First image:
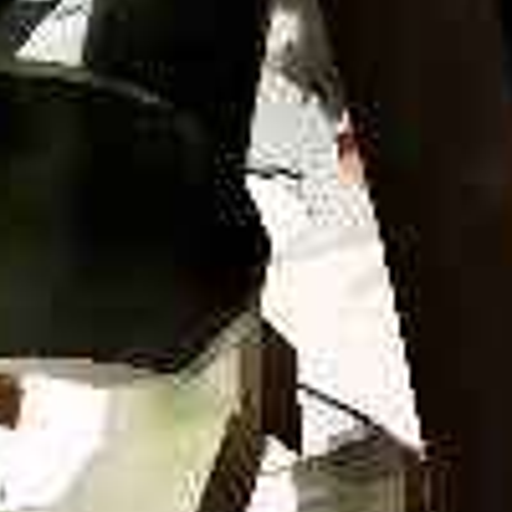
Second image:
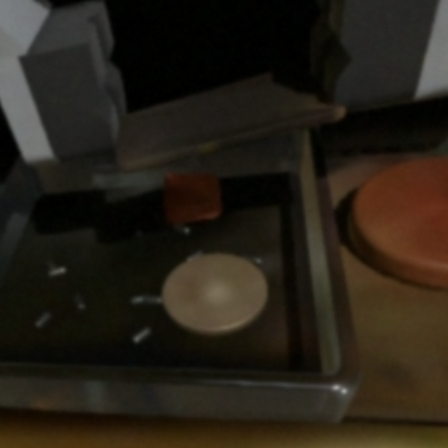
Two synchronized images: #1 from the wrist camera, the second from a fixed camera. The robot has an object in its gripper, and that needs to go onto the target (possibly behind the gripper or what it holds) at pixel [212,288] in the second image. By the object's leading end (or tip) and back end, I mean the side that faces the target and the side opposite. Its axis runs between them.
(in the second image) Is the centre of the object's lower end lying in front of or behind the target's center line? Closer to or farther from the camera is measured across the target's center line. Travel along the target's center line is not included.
behind
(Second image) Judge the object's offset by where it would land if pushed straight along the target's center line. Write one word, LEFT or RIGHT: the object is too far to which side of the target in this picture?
RIGHT
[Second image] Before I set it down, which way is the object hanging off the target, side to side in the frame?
Right
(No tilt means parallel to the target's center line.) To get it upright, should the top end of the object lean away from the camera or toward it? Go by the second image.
toward
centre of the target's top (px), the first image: (241, 216)
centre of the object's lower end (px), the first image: (268, 403)
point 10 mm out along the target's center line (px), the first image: (240, 269)
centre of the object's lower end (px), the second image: (215, 126)
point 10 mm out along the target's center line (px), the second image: (208, 251)
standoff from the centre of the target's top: 32 mm
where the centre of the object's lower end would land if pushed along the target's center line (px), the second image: (227, 274)
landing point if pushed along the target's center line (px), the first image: (269, 219)
